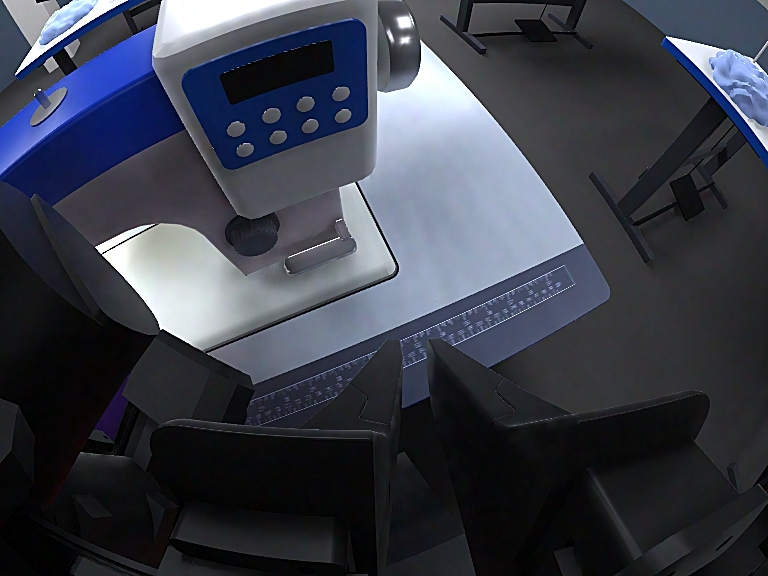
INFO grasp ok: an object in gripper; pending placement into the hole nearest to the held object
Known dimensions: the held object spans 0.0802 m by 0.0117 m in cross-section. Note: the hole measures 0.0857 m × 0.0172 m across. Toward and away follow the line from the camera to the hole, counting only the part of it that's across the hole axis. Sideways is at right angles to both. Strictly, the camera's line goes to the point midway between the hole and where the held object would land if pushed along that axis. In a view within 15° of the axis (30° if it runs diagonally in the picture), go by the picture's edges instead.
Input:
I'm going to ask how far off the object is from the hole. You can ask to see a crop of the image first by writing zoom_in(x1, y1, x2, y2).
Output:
zoom_in(10, 310, 230, 530)
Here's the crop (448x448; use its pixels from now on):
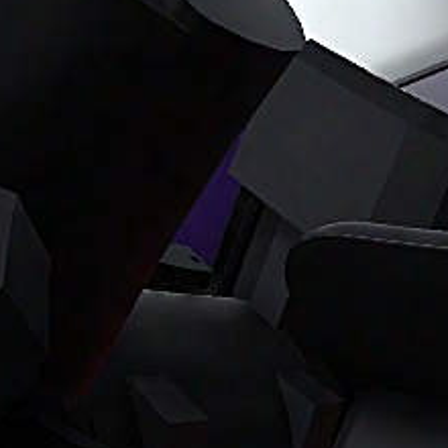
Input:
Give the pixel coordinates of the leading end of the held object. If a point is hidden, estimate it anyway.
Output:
(232, 261)
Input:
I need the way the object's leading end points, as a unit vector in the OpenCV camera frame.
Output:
[-0.93, -0.37, 0.05]
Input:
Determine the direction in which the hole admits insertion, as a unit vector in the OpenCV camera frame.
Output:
[-0.93, -0.35, 0.11]
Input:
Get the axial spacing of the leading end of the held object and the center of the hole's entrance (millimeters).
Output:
7 mm
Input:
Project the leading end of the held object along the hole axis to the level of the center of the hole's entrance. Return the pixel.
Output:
(221, 251)
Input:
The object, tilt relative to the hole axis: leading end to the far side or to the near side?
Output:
Near side
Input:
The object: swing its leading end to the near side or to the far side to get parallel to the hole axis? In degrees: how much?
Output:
Far side, 3 degrees
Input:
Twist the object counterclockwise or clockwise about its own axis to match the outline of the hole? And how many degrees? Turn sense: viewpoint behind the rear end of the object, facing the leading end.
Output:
Counterclockwise, 2 degrees
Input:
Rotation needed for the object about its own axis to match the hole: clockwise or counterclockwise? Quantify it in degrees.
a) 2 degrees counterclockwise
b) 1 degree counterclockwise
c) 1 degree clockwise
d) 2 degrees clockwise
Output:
a
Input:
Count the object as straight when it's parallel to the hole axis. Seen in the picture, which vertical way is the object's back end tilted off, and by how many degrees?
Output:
Up, 2°
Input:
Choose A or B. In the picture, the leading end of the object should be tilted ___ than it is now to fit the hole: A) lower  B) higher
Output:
B
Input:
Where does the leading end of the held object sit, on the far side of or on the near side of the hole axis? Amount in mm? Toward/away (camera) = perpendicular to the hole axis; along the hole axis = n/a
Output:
Near side, 8 mm
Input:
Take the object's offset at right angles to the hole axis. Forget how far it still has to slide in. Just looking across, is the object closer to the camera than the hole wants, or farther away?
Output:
closer
